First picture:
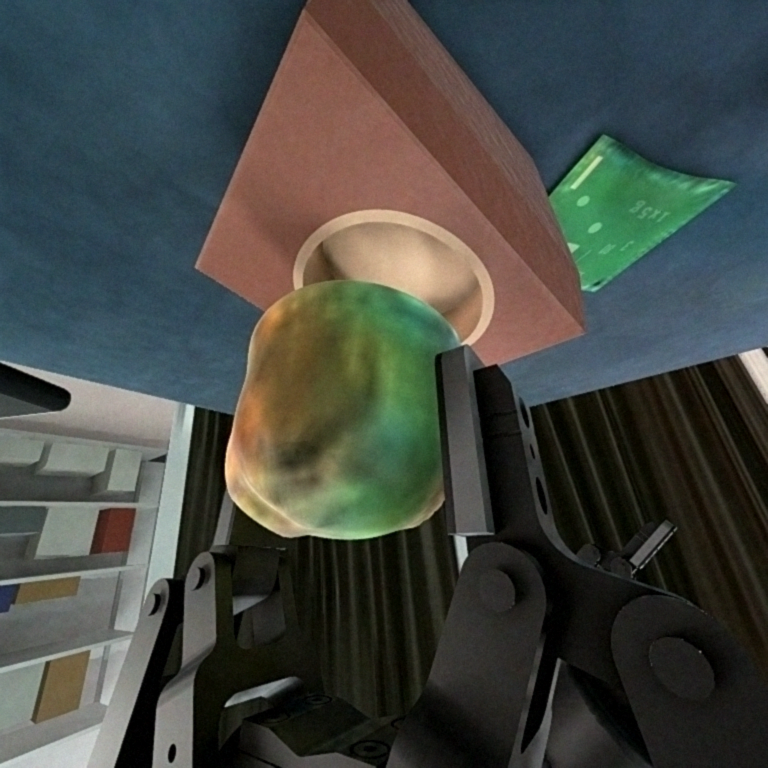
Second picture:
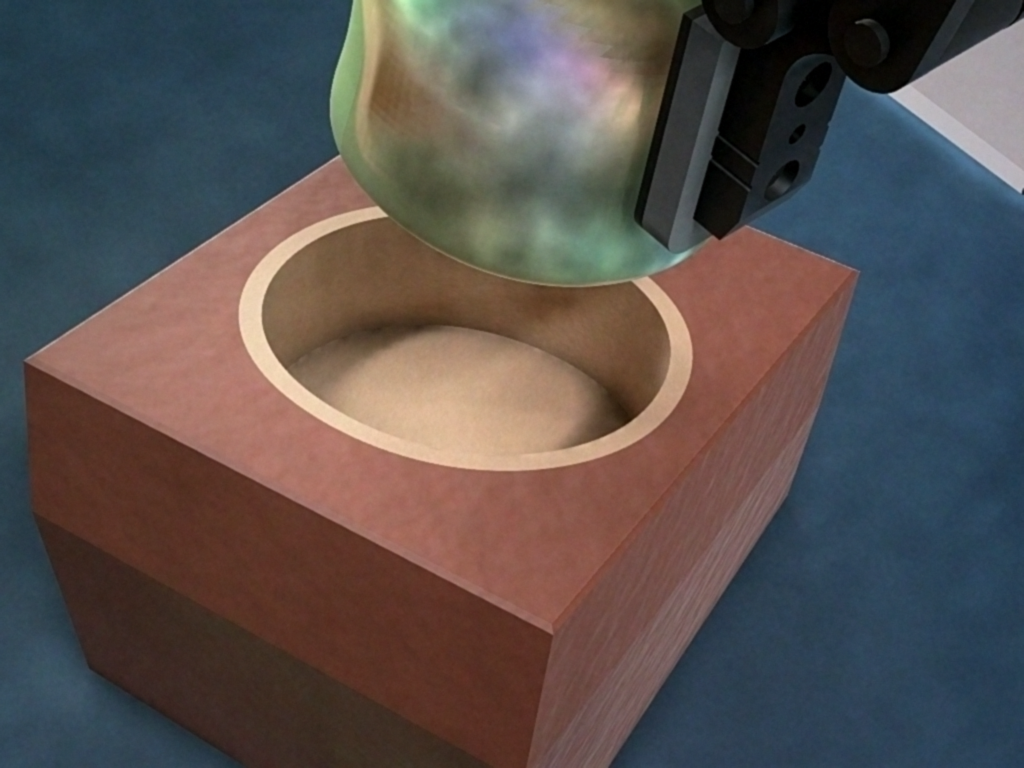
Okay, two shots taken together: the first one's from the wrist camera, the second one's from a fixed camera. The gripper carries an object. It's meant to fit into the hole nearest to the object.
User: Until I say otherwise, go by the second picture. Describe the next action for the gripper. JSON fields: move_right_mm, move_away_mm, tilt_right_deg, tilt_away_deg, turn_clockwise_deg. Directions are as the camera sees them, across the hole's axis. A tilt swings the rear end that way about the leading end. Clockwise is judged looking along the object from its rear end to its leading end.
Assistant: {"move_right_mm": -5.9, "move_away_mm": -5.1, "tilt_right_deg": -5, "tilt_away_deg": 8, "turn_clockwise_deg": 0}
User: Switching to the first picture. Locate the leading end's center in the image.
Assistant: (358, 356)
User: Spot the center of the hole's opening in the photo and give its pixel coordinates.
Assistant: (389, 306)
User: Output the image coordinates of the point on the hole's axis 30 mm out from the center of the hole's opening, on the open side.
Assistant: (370, 374)
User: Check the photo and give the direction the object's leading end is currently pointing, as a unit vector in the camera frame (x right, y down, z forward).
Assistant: [0.06, -0.83, 0.55]
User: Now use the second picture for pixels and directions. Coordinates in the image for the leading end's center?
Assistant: (531, 156)
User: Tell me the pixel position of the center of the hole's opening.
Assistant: (468, 323)
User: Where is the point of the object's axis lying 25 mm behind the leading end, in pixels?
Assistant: (567, 19)
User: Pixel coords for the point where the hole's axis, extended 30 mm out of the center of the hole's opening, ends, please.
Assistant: (491, 161)
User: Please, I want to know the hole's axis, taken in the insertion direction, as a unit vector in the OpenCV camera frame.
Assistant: [-0.13, 0.79, 0.60]
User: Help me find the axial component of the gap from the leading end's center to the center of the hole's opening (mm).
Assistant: 28.8 mm
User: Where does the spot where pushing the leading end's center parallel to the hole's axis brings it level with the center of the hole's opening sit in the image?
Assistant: (507, 310)
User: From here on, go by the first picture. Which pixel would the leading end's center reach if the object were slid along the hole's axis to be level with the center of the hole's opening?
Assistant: (379, 290)
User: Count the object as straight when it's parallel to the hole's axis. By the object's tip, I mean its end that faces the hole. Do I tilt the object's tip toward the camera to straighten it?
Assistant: Yes.
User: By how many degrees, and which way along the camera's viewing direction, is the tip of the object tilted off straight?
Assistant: 4° away from the camera
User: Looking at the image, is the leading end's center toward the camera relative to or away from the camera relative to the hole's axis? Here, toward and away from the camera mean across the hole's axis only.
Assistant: Toward
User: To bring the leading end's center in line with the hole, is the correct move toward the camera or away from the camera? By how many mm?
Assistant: Away, 6.1 mm
